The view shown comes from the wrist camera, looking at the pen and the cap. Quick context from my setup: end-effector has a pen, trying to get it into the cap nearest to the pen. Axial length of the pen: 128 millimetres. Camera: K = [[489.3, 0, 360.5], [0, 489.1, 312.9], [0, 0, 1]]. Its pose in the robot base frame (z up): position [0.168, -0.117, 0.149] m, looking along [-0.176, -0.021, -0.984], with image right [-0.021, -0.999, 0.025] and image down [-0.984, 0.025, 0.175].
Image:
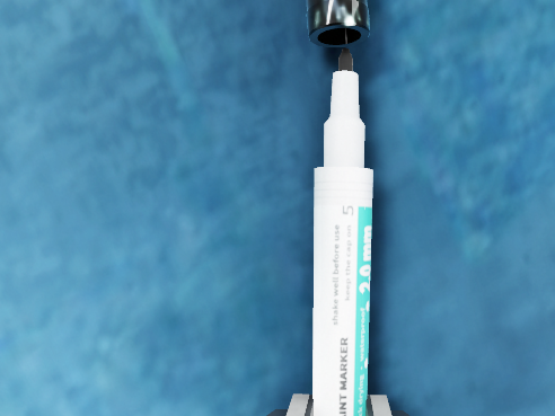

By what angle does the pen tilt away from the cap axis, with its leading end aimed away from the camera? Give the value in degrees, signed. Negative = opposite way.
0
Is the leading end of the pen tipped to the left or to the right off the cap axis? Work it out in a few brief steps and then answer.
Leading end at (345,48)
50 mm back along its center line: (342,236)
If it were straight, that would be at (360,235)
The difference has a component of 17.2 px to the left
At about 3.48 px/mm, that's 17.2 / 3.48 = 4.9 mm
Its tail end leans asin(4.9 / 50) = 6° that way, so its leading end points to the right
Answer: Right
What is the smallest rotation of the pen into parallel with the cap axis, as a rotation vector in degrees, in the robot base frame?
[0, 0, 6]
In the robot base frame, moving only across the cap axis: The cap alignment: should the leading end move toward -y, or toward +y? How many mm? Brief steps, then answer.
Move to the right ≈ -1.5 mm, along [0.06, -1.00, 0.02]
Move further from the camera ≈ -1.8 mm, along [0.00, -0.02, -1.00]
y: -1.5 × -1.0 + -1.8 × -0.02 = 1.5 mm
Answer: +y, 1.5 mm
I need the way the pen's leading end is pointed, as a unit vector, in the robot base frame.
[1.00, -0.04, 0.00]
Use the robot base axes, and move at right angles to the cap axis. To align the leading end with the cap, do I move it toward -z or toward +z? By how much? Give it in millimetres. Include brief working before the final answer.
Move to the right ≈ -1.5 mm, along [0.06, -1.00, 0.02]
Move further from the camera ≈ -1.8 mm, along [0.00, -0.02, -1.00]
z: -1.5 × 0.02 + -1.8 × -1.0 = 1.8 mm
Answer: +z, 1.8 mm
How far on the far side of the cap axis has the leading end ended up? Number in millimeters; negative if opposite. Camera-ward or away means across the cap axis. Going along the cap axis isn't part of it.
1.8
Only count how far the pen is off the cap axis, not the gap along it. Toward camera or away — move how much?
1.8 mm toward the camera.
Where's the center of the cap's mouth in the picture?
(339,36)
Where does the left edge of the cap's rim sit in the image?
(317,38)
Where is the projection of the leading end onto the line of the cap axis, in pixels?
(340,46)
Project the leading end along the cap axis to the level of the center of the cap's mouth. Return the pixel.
(345,39)
